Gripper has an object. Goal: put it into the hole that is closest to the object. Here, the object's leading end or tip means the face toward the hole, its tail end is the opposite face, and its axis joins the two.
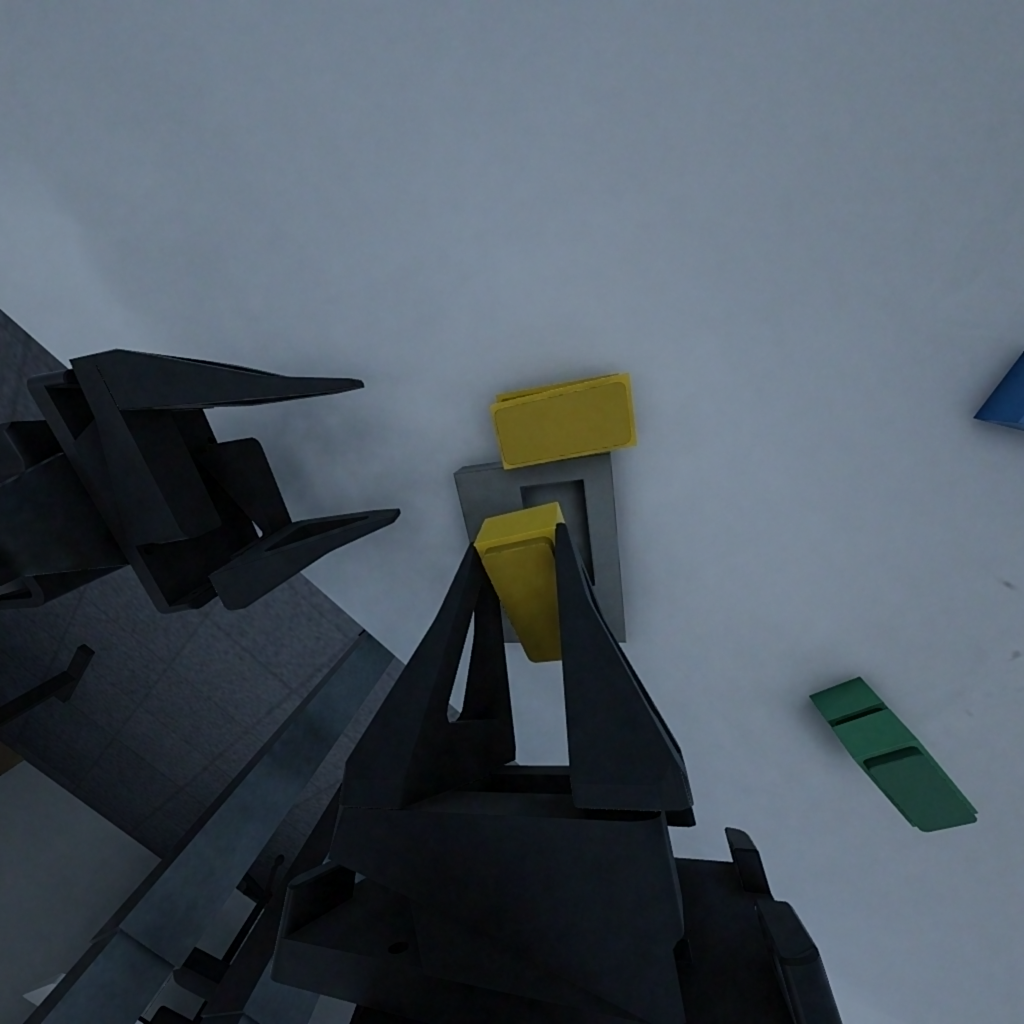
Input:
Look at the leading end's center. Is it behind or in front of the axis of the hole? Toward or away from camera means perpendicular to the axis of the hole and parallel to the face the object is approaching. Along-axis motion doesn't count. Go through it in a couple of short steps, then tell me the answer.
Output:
Leading end at (543, 571), hole at (558, 537)
Gap along the axis ≈ 55.5 mm
Pushed straight in, it lands at (554, 523)
Its miss has a component of 13.3 px toward the viewer
Scale that way ≈ 1.53 px/mm
Offset = 13.3 / 1.53 = 8.7 mm
=> In front

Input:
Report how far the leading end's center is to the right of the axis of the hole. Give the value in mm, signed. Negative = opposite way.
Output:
-4.1

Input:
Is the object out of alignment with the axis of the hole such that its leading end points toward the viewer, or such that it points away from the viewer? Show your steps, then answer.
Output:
Leading end at (543, 571)
20 mm back along its center line: (539, 603)
If it were straight, that would be at (537, 597)
The difference has a component of 6.0 px away from the viewer
At about 2.13 px/mm, that's 6.0 / 2.13 = 2.8 mm
Its tail end leans asin(2.8 / 20) = 8° that way, so its leading end points toward the viewer
=> Toward

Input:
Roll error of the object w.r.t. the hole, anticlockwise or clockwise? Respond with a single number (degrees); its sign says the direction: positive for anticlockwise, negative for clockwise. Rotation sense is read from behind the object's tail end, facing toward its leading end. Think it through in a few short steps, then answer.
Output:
Across its leading end, its midline runs from (510, 577) to (578, 564)
Matched to the hole, that would run from (509, 573) to (579, 568)
So it's rolled about 8° anticlockwise
=> 8

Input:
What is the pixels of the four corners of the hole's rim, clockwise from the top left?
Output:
(519, 486), (583, 479), (595, 585), (537, 588)

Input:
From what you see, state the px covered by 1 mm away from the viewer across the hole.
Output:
1.5

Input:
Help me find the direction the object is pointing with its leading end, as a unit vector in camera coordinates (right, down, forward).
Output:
[0.16, -0.49, 0.86]

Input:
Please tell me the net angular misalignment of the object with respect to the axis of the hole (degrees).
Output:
9
